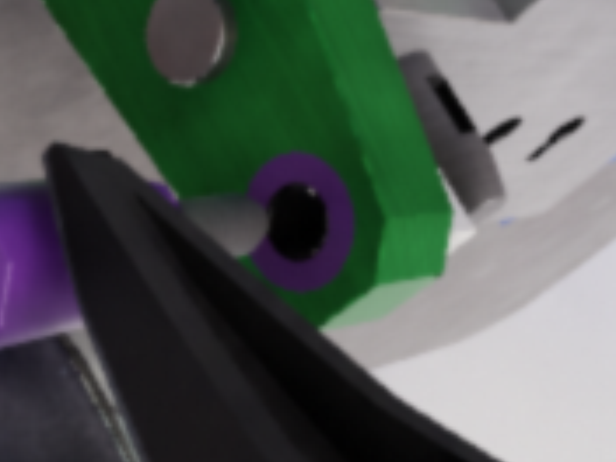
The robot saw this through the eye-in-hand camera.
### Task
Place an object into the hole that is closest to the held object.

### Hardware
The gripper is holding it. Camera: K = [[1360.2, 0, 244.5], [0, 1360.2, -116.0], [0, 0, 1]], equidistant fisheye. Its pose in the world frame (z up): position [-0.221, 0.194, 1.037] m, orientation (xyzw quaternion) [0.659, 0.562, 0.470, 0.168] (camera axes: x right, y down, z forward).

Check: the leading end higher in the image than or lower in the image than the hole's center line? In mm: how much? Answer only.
1 mm higher

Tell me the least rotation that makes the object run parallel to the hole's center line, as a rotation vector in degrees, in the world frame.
[7, -6, 12]

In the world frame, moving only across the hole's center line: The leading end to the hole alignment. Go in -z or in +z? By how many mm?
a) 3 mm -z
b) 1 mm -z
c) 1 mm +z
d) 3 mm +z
d

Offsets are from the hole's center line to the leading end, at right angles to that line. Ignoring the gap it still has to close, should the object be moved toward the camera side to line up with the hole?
Yes

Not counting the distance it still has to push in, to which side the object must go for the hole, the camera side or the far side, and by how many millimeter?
To the camera side, 4 mm.

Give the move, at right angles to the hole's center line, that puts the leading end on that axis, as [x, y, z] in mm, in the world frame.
[-2.9, 2.3, 2.6]

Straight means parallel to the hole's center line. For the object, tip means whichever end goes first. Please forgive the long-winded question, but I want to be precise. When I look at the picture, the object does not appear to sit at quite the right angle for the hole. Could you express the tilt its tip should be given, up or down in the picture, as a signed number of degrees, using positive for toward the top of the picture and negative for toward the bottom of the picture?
-3°

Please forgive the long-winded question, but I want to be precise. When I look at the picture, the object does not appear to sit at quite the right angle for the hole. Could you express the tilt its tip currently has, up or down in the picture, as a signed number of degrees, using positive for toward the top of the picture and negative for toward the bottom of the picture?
+3°

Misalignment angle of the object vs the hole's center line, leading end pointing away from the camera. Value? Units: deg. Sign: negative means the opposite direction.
16
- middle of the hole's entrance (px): [297, 222]
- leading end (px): [247, 222]
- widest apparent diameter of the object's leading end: 52 px
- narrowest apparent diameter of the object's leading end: 47 px
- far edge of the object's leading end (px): [224, 224]
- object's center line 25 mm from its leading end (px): [152, 239]
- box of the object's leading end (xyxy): [224, 196, 271, 247]
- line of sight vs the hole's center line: 39°
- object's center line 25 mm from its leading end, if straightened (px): [103, 231]
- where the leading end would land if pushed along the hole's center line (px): [269, 220]
